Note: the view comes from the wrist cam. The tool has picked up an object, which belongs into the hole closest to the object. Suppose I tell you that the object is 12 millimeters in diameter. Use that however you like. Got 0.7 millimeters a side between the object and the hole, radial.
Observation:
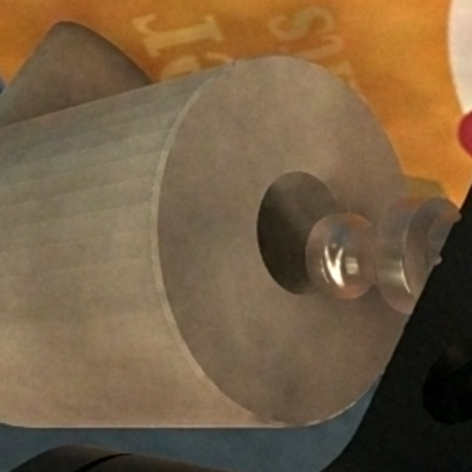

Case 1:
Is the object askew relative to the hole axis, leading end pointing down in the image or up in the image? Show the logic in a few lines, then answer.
Leading end at (326, 255)
10 mm back along its center line: (395, 255)
If it were straight, that would be at (395, 247)
The difference has a component of 8.2 px down in the image
At about 9.66 px/mm, that's 8.2 / 9.66 = 0.8 mm
Its rear end leans asin(0.8 / 10) = 5° that way, so its leading end points up in the image
So: up

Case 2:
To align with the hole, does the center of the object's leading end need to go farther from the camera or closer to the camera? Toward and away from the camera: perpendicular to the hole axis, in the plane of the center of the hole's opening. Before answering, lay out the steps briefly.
Leading end at (326, 255), hole at (302, 232)
Gap along the axis ≈ 0.6 mm
Pushed straight in, it lands at (322, 256)
Its miss has a component of 17.6 px farther from the camera
Scale that way ≈ 6.32 px/mm
Offset = 17.6 / 6.32 = 2.8 mm
So: closer

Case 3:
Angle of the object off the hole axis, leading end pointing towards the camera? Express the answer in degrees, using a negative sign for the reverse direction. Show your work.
Leading end at (326, 255)
10 mm back along its center line: (395, 255)
If it were straight, that would be at (395, 247)
The difference has a component of 0.4 px closer to the camera
At about 6.07 px/mm, that's 0.4 / 6.07 = 0.1 mm
Its rear end leans asin(0.1 / 10) = 1° that way, so its leading end points farther from the camera
So: -1

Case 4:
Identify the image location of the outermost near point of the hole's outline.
(257, 237)

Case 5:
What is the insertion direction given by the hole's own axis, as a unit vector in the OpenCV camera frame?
[-0.78, 0.21, 0.59]

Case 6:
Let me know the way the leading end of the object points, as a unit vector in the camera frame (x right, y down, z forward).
[-0.78, 0.13, 0.61]

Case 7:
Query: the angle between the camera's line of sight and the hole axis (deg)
46

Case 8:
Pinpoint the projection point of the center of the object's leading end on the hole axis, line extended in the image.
(305, 231)
